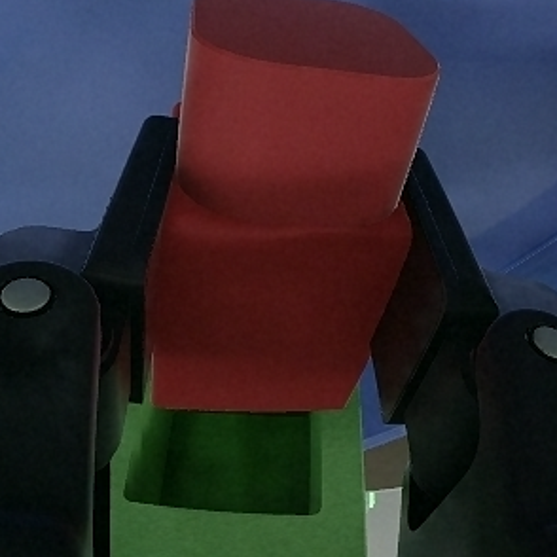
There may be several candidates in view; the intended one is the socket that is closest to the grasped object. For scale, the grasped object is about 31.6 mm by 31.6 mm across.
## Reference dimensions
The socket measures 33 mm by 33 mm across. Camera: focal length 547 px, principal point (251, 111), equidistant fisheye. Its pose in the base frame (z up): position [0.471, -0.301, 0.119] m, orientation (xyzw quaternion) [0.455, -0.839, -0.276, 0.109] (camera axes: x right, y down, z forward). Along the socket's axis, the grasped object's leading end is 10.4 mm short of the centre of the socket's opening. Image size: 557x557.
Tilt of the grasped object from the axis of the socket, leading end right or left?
left

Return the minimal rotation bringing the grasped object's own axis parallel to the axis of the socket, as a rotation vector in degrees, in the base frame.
[-4, -7, 9]

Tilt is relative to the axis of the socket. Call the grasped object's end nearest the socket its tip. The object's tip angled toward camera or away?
toward

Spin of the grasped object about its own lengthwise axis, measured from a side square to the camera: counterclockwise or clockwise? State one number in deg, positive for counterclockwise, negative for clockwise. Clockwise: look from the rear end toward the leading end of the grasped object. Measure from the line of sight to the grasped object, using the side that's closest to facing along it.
14

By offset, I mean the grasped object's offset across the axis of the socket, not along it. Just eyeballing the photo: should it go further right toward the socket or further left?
It should go further left.

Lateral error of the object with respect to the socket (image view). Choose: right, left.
Right

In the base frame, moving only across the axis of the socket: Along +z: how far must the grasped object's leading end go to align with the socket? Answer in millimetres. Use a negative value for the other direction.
13.2

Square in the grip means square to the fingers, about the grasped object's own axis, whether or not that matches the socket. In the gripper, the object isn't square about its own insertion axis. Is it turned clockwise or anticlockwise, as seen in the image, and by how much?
anticlockwise, 8°

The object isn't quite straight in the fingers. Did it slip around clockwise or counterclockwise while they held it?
It slipped around counterclockwise, 8 degrees.

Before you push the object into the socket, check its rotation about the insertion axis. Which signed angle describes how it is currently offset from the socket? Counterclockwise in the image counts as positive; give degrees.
+8°

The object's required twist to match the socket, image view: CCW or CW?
CW

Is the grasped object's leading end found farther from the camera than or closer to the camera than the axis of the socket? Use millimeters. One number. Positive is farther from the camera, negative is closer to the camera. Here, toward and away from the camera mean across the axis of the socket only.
12.6

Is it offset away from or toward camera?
Away

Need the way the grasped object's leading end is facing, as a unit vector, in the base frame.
[-0.73, 0.67, 0.14]

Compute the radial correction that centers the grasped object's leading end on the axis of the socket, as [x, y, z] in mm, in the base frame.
[1.2, 1.9, 13.2]
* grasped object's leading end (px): (244, 337)
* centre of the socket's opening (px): (228, 426)
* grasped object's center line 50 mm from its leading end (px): (301, 77)
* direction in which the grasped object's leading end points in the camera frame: [-0.15, 0.88, 0.45]
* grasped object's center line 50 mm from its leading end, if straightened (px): (230, 98)
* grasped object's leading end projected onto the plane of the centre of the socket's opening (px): (246, 365)
